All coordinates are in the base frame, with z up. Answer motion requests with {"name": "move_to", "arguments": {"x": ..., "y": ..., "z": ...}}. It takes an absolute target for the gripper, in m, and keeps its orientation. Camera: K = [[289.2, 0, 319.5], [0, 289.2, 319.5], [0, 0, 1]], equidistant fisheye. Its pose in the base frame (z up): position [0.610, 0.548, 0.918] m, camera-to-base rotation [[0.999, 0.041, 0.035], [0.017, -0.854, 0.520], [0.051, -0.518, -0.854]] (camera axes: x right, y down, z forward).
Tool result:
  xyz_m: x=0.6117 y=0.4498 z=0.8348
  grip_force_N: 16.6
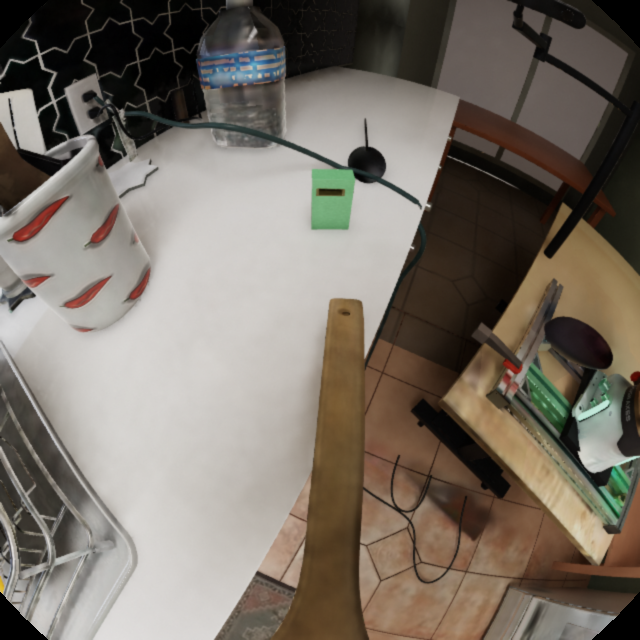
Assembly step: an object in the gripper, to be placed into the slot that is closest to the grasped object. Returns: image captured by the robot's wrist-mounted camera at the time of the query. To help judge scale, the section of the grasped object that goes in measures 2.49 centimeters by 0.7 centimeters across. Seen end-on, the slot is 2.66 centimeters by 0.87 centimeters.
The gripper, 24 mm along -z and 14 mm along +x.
{"name": "move_to", "arguments": {"x": 0.6257, "y": 0.4498, "z": 0.8108}}
